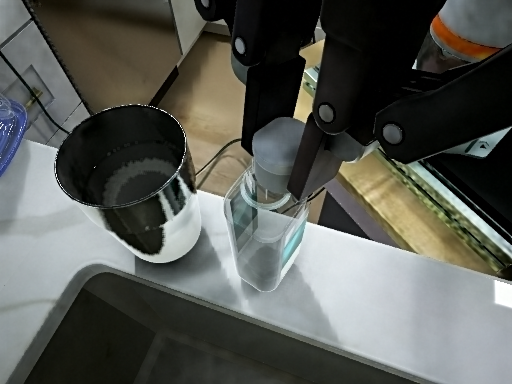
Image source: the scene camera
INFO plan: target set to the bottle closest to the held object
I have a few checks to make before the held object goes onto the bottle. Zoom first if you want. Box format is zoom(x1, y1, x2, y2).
zoom(230, 120, 340, 230)
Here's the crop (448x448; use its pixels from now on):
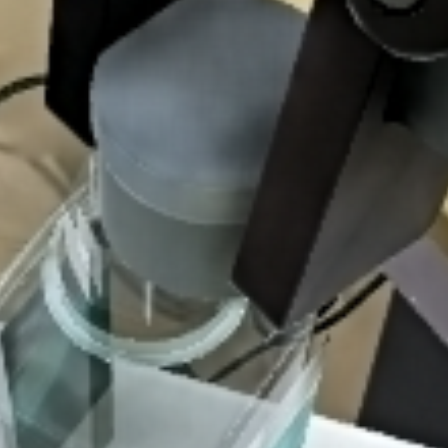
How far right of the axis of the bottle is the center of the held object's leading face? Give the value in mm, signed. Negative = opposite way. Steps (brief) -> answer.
Bottom at (212,202), bottle at (149,200)
Gap along the axis ≈ 6.2 mm
Pushed straight on, it lands at (209,237)
Its miss has a component of 62.5 px right
Scale that way ≈ 9.51 px/mm
Offset = 62.5 / 9.51 = 6.6 mm
Final answer: 6.6
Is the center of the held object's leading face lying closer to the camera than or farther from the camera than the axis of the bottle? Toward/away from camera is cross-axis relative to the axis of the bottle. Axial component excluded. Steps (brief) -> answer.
Bottom at (212,202), bottle at (149,200)
Gap along the axis ≈ 6.2 mm
Pushed straight on, it lands at (209,237)
Its miss has a component of 33.3 px closer to the camera
Scale that way ≈ 7.81 px/mm
Offset = 33.3 / 7.81 = 4.3 mm
Final answer: Closer
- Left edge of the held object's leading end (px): (98,198)
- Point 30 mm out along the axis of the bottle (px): (152,2)
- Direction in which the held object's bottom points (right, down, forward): [0.03, 0.51, 0.86]
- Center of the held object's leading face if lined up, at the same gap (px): (149,165)
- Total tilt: 1 degree
